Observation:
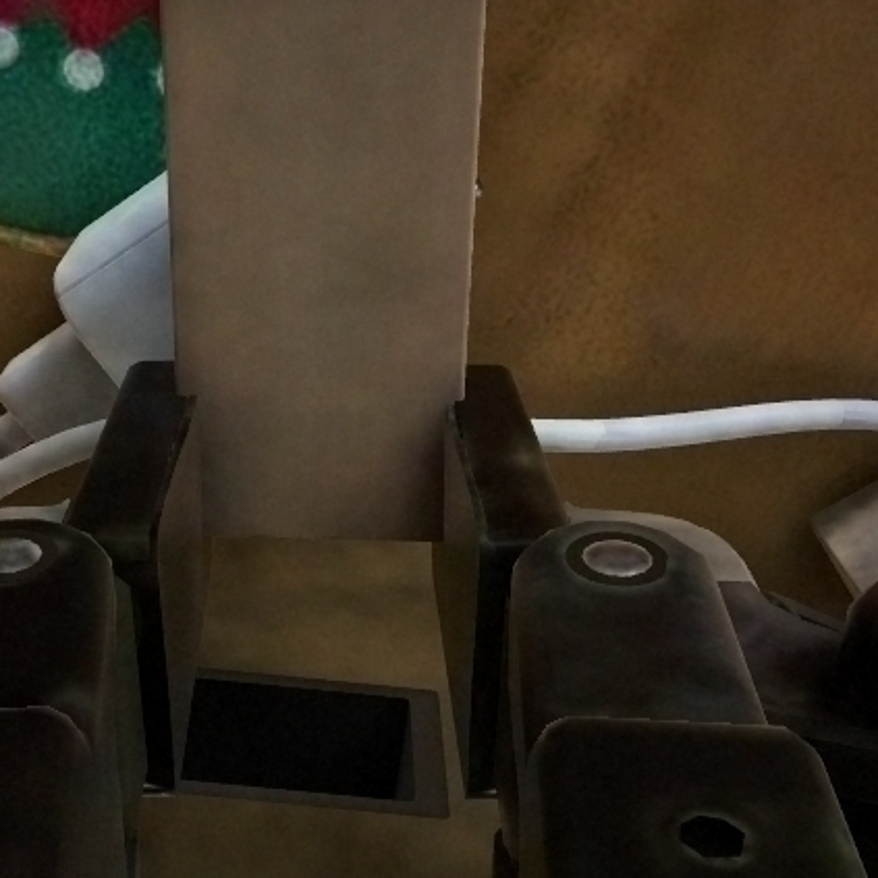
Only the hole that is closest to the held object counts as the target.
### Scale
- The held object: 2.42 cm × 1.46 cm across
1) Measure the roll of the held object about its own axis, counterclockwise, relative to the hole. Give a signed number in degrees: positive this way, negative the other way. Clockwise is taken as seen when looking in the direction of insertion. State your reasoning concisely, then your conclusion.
Across its leading end, its midline runs from (193, 501) to (453, 509)
Matched to the hole, that would run from (192, 503) to (452, 507)
So it's rolled about 1° clockwise
Final answer: -1
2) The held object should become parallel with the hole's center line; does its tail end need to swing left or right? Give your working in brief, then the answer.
Leading end at (322, 505)
30 mm back along its center line: (325, 178)
If it were straight, that would be at (357, 181)
The difference has a component of 32.6 px left
At about 12.02 px/mm, that's 32.6 / 12.02 = 2.7 mm
Its tail end leans asin(2.7 / 30) = 5° that way, so its leading end points right
Final answer: Right
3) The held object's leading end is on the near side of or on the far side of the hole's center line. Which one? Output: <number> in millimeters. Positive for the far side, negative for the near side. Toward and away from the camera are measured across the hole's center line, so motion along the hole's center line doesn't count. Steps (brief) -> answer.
Leading end at (322, 505), hole at (280, 734)
Gap along the axis ≈ 27.8 mm
Pushed straight in, it lands at (295, 750)
Its miss has a component of 14.2 px to the near side
Scale that way ≈ 5.8 px/mm
Offset = 14.2 / 5.8 = 2.4 mm
Final answer: -2.4
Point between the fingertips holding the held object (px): (319, 461)
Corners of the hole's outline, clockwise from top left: (160, 674), (409, 698), (415, 802), (134, 775)
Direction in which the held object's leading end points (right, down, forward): [-0.01, 0.91, 0.42]
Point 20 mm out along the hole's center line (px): (297, 564)
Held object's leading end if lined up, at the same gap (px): (305, 492)
